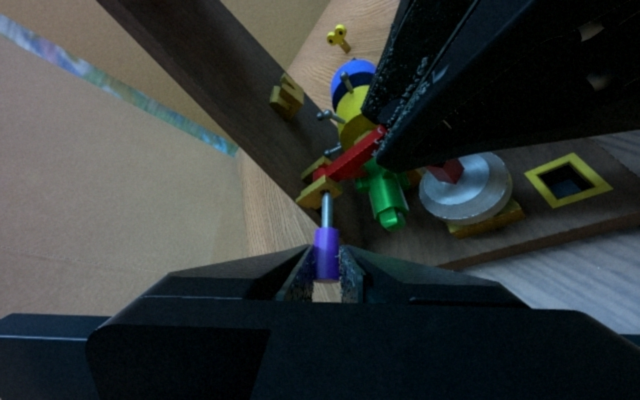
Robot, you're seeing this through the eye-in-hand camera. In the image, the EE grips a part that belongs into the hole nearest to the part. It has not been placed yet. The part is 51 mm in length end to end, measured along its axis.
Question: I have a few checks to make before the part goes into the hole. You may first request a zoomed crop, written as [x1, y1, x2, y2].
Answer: [270, 150, 370, 250]
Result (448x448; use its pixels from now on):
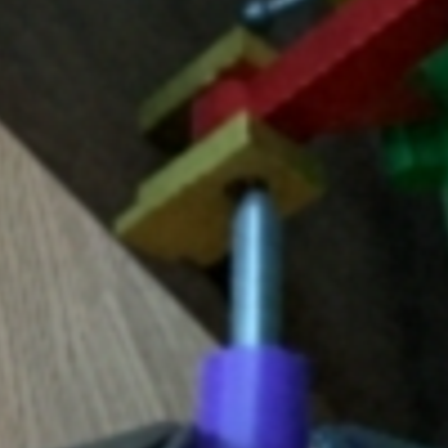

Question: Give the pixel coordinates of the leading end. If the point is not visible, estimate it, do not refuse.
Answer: (257, 195)

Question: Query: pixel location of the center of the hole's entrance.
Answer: (247, 195)

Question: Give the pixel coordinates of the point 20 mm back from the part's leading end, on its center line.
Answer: (255, 329)

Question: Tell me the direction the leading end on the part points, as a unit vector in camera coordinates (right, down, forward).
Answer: [0.03, -0.86, 0.51]

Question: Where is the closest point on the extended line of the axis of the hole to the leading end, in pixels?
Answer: (247, 205)

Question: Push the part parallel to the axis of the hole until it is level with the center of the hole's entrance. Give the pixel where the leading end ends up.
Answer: (256, 185)

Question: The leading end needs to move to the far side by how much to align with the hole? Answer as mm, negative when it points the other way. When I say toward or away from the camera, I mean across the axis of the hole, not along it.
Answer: 2.2
